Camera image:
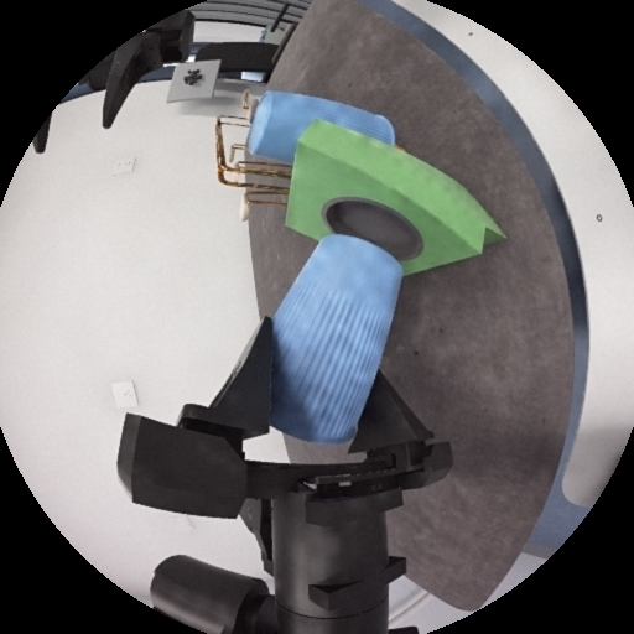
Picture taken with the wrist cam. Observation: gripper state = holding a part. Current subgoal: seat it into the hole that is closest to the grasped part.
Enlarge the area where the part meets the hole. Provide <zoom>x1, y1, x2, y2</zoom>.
<zoom>250, 160, 540, 450</zoom>
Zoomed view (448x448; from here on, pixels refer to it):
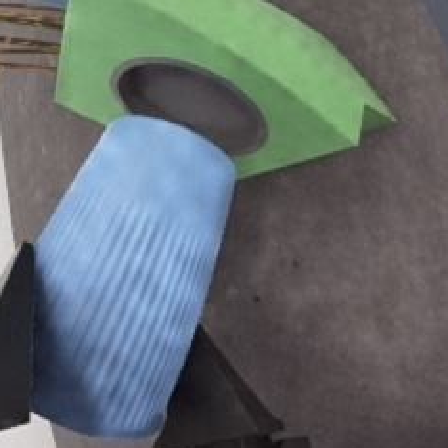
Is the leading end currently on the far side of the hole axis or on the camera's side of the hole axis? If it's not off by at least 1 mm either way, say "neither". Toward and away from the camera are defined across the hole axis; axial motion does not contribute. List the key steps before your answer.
Leading end at (173, 149), hole at (186, 112)
Gap along the axis ≈ 15.3 mm
Pushed straight in, it lands at (185, 120)
Its miss has a component of 7.1 px away from the camera
Scale that way ≈ 1.06 px/mm
Offset = 7.1 / 1.06 = 6.7 mm
=> Far side
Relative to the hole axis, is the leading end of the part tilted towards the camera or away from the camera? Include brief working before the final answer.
If it were straight, the part would be seen about 68° from end-on
It's seen about 71° from end-on
Its tail end leans 71 - 68 = 3° away from the camera, so its leading end points towards the camera
=> Towards
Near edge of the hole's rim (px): (202, 73)
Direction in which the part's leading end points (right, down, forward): [0.40, -0.92, 0.02]
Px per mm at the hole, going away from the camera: 1.1
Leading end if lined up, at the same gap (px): (174, 143)
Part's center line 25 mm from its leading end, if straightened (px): (151, 202)
